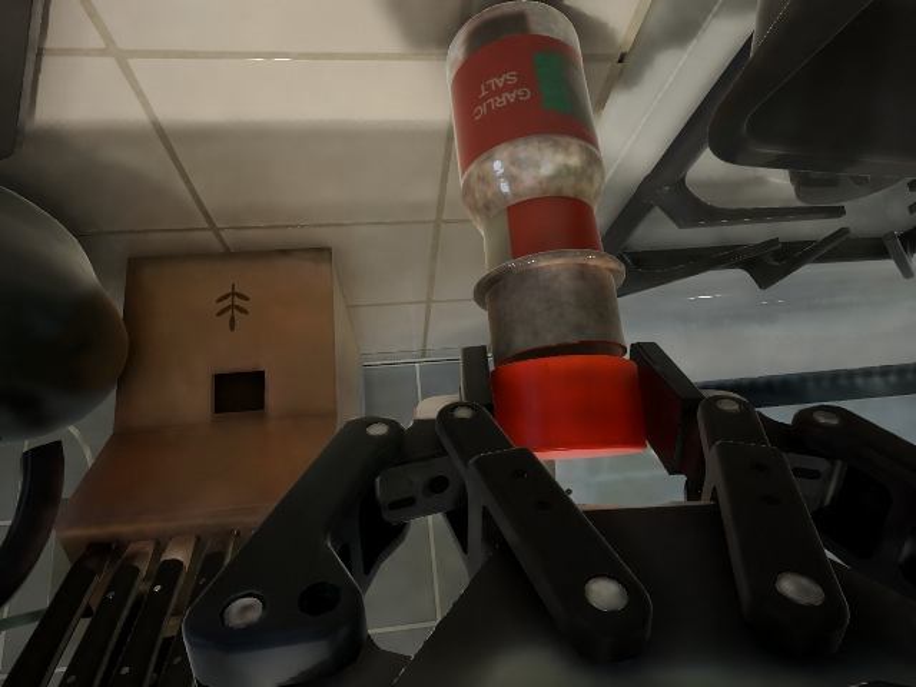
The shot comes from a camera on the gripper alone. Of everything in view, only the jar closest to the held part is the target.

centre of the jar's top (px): (560,361)
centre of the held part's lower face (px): (559,372)
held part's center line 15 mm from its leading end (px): (564,424)
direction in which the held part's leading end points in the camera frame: [-0.04, -0.97, 0.26]
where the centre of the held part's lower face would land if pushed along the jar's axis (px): (558,364)
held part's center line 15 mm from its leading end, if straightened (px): (567,423)

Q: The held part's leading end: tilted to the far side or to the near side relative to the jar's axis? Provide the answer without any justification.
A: near side

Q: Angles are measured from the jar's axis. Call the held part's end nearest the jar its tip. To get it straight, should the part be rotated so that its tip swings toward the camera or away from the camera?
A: Away from the camera

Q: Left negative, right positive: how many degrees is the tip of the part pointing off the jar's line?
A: 4°

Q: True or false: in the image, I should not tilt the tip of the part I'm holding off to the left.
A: False
